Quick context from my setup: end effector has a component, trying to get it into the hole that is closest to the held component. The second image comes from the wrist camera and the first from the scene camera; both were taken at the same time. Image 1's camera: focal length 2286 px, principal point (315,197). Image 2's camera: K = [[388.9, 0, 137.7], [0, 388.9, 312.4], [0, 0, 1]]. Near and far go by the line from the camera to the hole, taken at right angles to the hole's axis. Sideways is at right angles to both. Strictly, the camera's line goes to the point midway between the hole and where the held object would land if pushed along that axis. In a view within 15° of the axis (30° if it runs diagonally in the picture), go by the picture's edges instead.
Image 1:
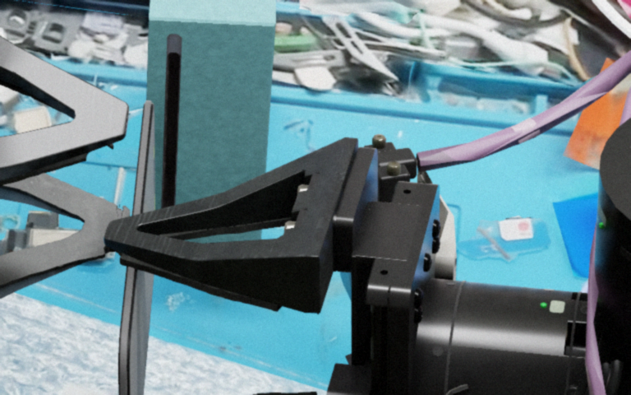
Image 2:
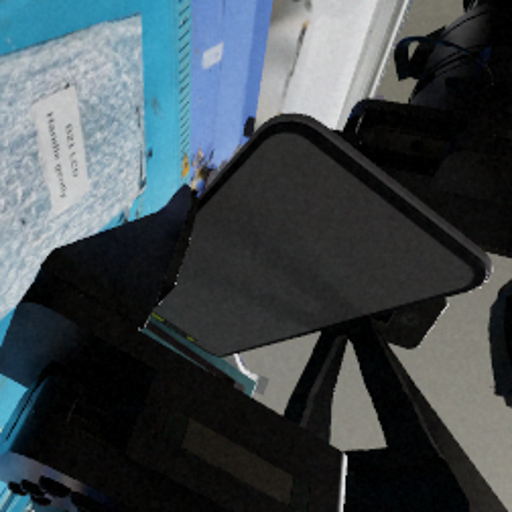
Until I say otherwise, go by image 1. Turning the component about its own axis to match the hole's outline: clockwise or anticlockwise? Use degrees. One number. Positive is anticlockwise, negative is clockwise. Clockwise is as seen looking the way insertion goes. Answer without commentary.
-2
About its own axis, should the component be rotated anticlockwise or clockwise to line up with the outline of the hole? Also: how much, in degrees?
2° clockwise
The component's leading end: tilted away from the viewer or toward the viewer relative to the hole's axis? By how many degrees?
1° away
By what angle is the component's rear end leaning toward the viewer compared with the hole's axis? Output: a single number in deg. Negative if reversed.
1
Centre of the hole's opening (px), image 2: (184,349)
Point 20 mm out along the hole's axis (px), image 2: (199,343)
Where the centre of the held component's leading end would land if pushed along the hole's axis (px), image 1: (150,174)
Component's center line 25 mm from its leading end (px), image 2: (186,314)
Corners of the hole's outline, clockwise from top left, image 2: (134,310), (235,380), (232,387), (130,316)
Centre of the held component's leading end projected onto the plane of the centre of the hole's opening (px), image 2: (168,325)
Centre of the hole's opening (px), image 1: (170,140)
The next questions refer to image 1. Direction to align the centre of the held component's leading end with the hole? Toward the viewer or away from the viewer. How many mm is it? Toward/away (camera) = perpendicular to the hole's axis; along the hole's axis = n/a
15.5 mm toward
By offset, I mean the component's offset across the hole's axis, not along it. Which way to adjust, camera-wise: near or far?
Near.
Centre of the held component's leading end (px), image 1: (150,175)
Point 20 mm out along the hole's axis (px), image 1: (168,172)
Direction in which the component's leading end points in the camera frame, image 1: [-0.01, -0.57, 0.82]
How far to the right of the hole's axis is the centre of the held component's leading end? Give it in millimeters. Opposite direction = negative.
-6.2
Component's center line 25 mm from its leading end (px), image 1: (146,216)
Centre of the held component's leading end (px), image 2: (168,325)
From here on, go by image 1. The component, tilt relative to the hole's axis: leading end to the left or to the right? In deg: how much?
1° right
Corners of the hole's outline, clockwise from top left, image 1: (167,52), (180,52), (173,223), (161,223)
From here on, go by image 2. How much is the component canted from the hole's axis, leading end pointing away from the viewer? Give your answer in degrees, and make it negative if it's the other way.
-1
